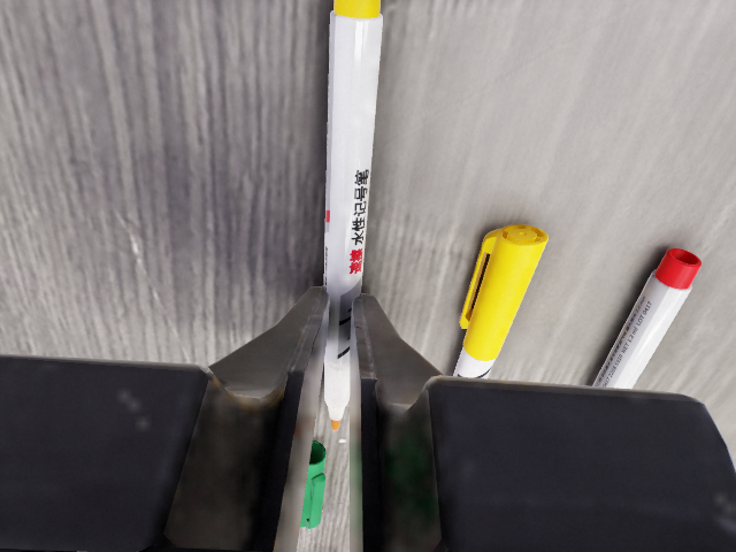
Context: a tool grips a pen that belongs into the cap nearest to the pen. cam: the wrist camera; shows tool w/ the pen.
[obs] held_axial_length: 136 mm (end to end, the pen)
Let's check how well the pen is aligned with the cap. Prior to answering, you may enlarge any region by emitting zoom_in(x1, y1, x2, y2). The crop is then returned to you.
zoom_in(280, 360, 440, 520)
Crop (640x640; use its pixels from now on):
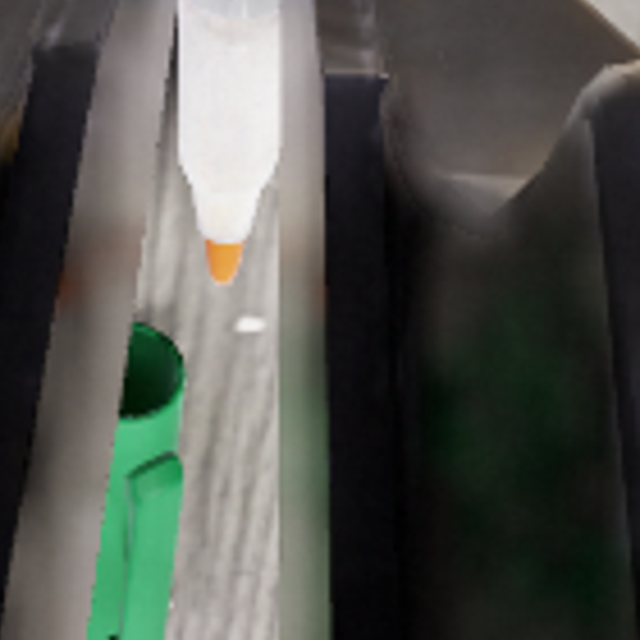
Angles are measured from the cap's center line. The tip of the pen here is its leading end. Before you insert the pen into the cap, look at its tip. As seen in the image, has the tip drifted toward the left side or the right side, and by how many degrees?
The right side, 4 degrees
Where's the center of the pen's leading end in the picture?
(222,278)
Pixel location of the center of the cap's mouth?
(125,370)
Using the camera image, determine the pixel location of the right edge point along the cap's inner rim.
(176,376)
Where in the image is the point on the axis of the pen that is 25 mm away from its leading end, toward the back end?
(232,76)
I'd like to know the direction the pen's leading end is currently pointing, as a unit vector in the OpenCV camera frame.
[-0.07, 0.80, 0.60]
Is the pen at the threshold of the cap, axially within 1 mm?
no
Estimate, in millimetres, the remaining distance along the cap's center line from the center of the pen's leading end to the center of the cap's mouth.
14 mm
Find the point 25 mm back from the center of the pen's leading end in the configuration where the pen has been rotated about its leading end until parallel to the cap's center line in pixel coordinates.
(253,74)
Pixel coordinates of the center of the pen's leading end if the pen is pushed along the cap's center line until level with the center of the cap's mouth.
(207,379)
